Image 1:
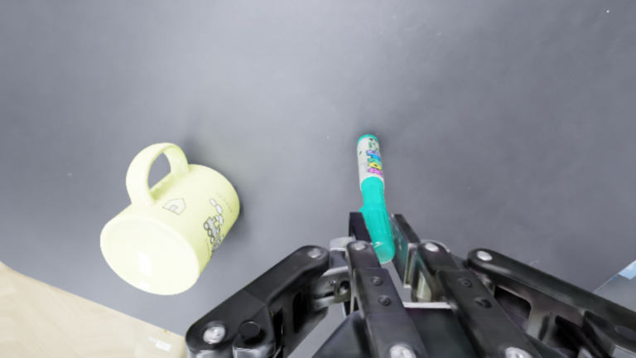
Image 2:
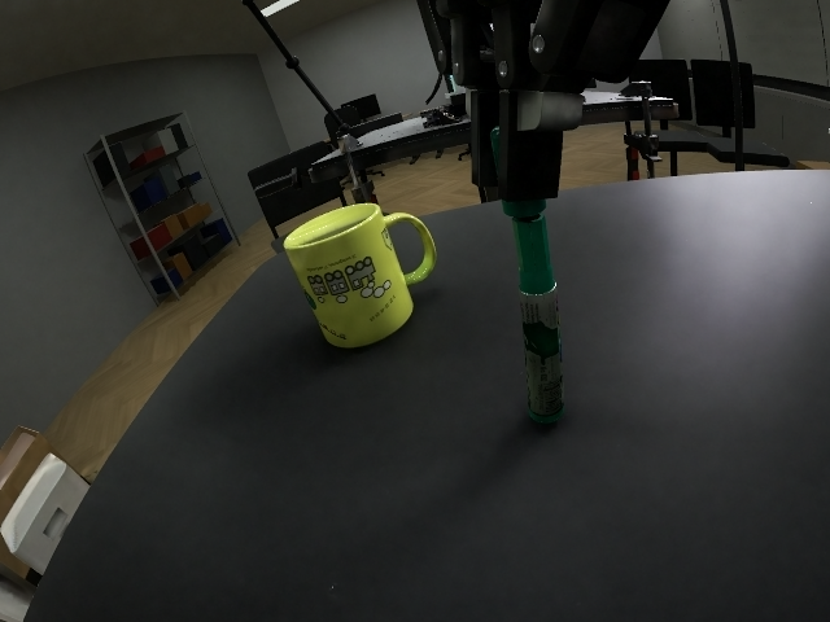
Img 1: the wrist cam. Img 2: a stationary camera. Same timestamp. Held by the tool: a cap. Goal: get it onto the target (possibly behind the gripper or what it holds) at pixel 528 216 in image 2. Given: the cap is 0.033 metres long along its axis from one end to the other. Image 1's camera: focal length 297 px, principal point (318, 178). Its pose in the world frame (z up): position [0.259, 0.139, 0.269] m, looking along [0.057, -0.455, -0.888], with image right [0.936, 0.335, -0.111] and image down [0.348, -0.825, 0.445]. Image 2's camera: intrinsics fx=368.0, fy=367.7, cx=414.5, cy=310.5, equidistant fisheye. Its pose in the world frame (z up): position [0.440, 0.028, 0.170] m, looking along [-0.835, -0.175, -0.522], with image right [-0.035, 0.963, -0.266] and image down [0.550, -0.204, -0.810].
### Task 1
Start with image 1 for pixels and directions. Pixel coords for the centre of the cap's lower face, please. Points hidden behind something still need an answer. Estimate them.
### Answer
(372, 214)

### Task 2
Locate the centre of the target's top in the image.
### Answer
(375, 211)

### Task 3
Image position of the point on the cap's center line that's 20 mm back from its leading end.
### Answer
(377, 237)

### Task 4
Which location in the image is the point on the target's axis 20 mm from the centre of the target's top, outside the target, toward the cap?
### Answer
(377, 231)

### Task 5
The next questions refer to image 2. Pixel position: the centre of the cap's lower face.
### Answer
(524, 207)

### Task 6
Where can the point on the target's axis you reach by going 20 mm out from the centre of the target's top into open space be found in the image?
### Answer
(520, 167)

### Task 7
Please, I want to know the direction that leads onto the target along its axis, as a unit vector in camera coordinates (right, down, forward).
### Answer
[0.27, 0.81, 0.52]

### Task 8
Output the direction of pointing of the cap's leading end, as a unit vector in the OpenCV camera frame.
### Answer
[0.29, 0.75, 0.59]

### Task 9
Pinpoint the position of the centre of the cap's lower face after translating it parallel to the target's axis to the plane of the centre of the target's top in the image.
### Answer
(525, 215)

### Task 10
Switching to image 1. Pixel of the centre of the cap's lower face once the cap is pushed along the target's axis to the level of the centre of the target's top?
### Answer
(372, 211)

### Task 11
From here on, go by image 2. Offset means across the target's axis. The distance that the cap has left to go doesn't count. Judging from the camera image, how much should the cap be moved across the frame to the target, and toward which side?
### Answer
1 mm toward the right

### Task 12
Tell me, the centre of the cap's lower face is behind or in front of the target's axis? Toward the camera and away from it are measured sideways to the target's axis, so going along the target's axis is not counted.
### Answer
Behind

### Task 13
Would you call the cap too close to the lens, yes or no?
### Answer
No

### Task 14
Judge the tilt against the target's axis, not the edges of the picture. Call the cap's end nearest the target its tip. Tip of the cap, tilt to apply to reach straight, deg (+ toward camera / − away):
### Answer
5°
